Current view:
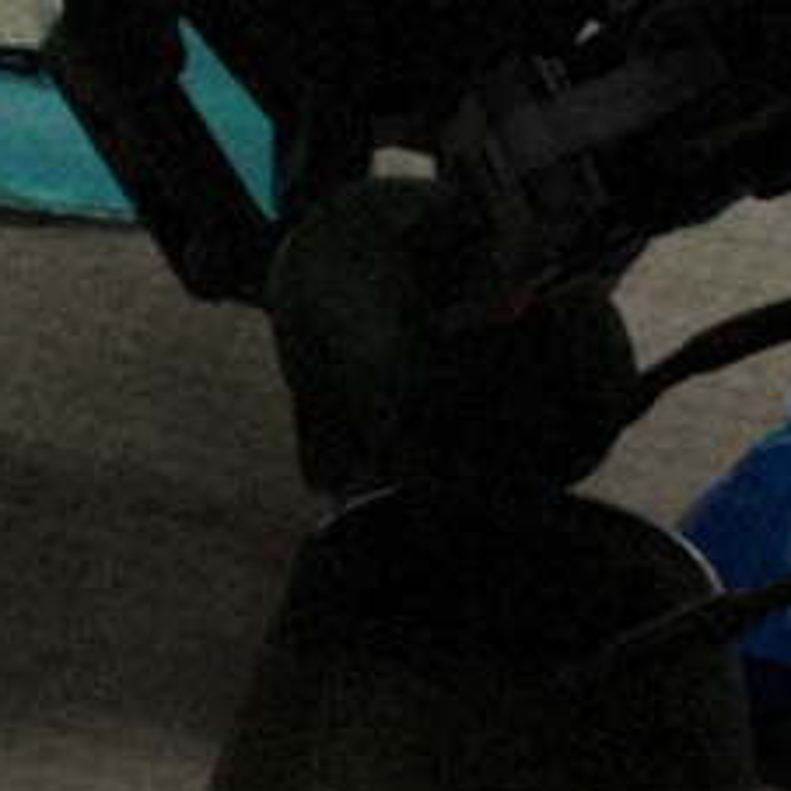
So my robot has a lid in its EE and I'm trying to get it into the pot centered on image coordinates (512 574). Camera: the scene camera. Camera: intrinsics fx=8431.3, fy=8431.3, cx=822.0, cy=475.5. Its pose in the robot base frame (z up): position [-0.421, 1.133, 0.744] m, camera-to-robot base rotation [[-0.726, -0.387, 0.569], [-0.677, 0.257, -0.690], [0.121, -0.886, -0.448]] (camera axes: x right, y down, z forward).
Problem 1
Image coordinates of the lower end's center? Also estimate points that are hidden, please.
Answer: (426, 378)
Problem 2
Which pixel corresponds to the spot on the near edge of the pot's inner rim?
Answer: (502, 667)
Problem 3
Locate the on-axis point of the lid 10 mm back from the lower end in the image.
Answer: (450, 341)
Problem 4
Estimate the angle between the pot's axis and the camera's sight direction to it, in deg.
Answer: 62
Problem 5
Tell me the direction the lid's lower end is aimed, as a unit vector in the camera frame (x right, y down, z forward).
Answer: [-0.43, 0.62, 0.65]
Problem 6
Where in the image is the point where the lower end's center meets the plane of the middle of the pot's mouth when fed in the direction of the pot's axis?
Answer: (401, 601)
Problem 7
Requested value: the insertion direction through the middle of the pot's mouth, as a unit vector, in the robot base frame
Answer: [0.00, 0.00, -1.00]
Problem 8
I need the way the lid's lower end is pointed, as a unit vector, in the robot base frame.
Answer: [0.45, 0.00, -0.90]
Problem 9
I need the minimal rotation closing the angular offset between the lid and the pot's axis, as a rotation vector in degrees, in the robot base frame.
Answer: [0, 26, 0]
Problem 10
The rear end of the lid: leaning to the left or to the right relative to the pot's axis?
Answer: Right
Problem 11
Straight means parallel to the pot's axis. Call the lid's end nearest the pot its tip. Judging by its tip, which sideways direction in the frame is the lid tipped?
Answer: Left
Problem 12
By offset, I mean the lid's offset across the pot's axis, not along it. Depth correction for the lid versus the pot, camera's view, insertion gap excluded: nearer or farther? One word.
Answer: farther
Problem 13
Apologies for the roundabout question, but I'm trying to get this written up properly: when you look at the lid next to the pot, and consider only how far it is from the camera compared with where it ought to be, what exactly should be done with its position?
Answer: Move it farther from the camera
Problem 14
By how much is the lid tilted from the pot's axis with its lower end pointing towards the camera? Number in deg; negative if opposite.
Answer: -18
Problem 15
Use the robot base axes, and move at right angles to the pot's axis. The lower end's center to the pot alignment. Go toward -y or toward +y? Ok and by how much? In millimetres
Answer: 23 mm -y
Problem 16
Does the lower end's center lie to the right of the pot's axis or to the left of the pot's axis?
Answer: Left
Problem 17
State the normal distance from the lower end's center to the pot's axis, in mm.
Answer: 24
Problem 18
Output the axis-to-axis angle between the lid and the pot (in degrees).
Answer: 26
